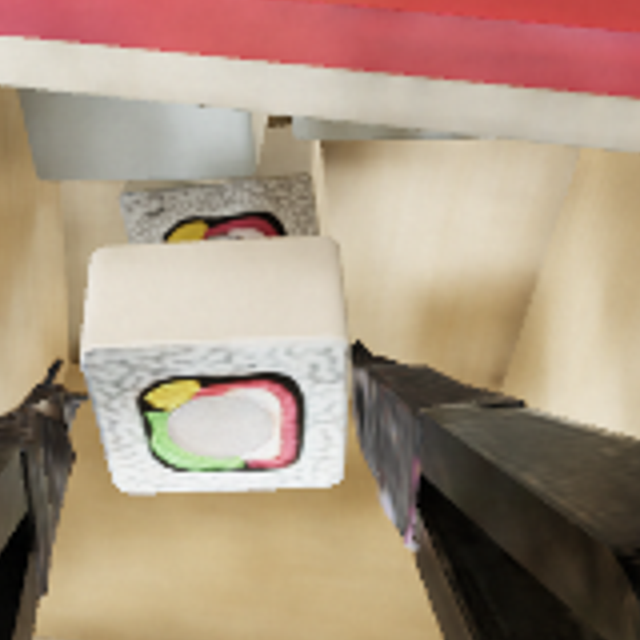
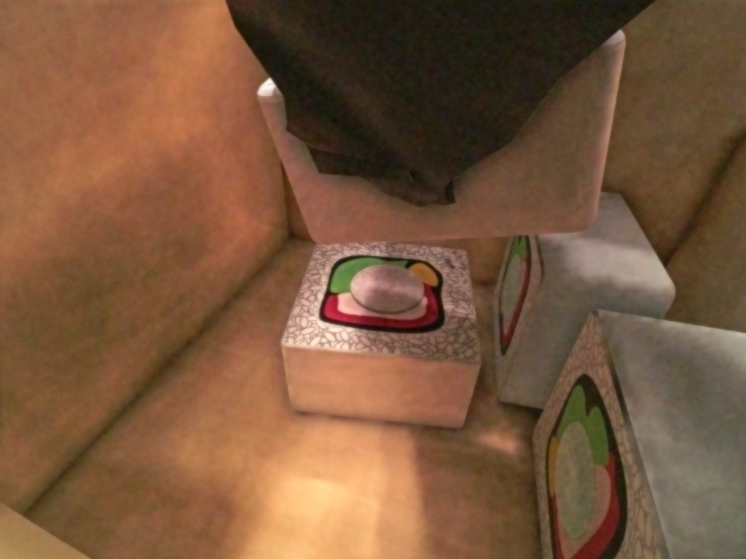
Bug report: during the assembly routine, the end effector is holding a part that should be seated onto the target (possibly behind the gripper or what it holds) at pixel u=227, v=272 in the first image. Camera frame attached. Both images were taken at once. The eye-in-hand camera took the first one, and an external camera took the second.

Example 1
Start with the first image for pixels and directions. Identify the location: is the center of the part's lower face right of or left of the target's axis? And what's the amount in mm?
right, 0.5 mm
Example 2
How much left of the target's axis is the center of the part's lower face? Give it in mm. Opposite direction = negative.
-0.5
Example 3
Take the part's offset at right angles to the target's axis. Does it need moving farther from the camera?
Yes.
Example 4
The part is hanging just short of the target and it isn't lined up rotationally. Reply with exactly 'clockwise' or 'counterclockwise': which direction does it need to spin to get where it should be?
counterclockwise
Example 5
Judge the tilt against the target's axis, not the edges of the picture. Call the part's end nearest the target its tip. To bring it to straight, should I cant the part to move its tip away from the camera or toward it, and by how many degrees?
Tip away from the camera, 12°
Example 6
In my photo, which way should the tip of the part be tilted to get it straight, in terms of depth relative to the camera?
Away from the camera
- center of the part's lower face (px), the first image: (221, 317)
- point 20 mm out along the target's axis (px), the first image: (214, 336)
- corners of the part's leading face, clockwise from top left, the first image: (87, 240), (341, 227), (333, 380), (124, 389)
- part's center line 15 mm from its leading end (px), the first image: (221, 391)
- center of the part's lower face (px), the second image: (449, 175)
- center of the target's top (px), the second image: (386, 285)
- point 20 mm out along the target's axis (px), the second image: (392, 200)
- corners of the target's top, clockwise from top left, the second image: (318, 233), (465, 244), (484, 360), (278, 341)
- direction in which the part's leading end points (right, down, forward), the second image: [0.22, 0.73, 0.65]
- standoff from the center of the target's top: 27.3 mm
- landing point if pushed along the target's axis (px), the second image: (429, 300)
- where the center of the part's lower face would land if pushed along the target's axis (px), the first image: (238, 230)
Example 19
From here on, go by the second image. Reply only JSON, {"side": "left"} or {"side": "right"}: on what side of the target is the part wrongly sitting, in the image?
{"side": "right"}
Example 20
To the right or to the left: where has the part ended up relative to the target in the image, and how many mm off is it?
To the right, 9.2 mm
